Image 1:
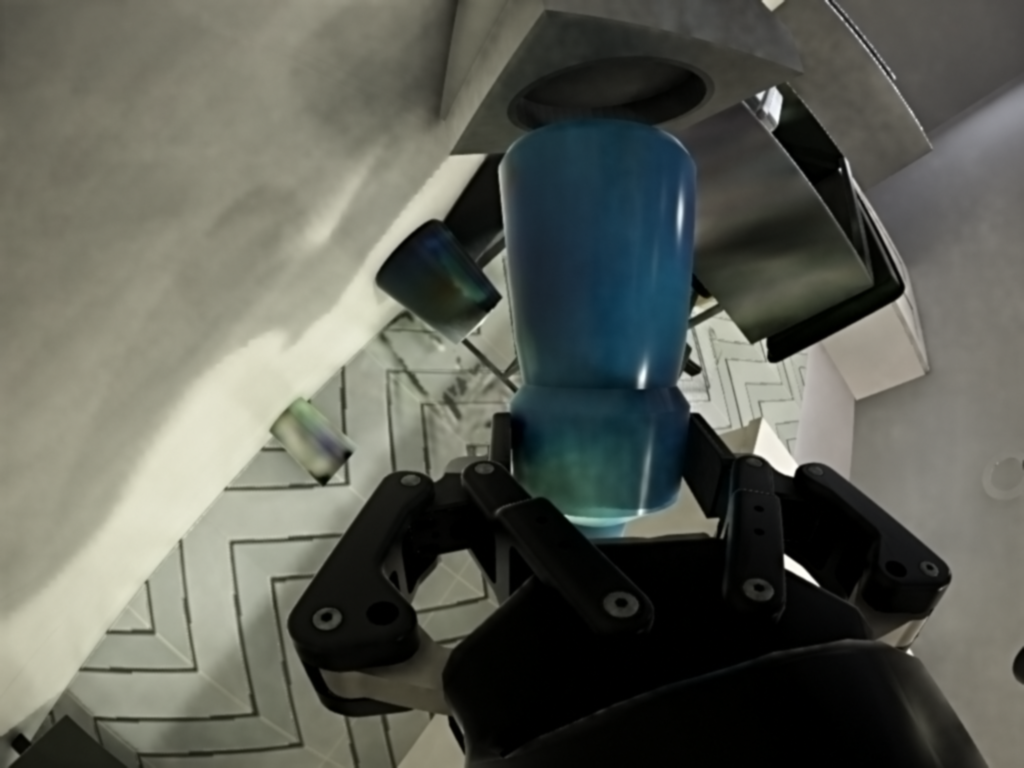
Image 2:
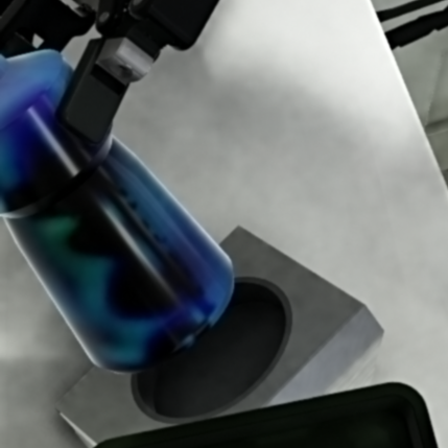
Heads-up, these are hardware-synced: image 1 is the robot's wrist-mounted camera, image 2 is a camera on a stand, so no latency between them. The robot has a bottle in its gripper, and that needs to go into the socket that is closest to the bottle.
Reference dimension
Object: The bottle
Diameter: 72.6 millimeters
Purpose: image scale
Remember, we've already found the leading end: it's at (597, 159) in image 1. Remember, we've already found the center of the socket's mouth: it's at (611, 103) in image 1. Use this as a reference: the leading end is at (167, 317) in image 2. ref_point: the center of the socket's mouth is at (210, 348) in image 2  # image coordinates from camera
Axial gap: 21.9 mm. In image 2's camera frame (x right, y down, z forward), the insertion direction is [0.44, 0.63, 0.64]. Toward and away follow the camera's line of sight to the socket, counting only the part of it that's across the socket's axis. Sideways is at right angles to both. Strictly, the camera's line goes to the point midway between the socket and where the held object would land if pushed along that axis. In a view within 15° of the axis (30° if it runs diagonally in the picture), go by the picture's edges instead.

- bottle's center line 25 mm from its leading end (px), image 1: (599, 222)
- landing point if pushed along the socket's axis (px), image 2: (193, 349)
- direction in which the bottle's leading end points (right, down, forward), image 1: [0.00, -1.00, -0.07]
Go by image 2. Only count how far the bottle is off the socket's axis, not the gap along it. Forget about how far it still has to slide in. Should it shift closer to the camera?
Yes
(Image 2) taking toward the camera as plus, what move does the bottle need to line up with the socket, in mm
+7.4 mm
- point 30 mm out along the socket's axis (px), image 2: (175, 305)
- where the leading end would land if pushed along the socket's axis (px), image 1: (587, 106)
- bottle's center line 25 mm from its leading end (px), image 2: (134, 275)
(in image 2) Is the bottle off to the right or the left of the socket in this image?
The left
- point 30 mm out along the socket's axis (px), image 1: (625, 176)
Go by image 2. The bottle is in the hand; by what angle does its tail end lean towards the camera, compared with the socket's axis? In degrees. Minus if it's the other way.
-10.1
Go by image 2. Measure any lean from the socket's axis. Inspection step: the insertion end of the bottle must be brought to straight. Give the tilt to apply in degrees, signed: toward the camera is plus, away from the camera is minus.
-10.1°
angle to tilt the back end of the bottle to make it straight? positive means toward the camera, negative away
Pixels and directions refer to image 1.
-8.1°
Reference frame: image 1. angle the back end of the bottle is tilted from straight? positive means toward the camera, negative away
+8.1°
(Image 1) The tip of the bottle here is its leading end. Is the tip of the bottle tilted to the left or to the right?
The tip is tilted to the right.
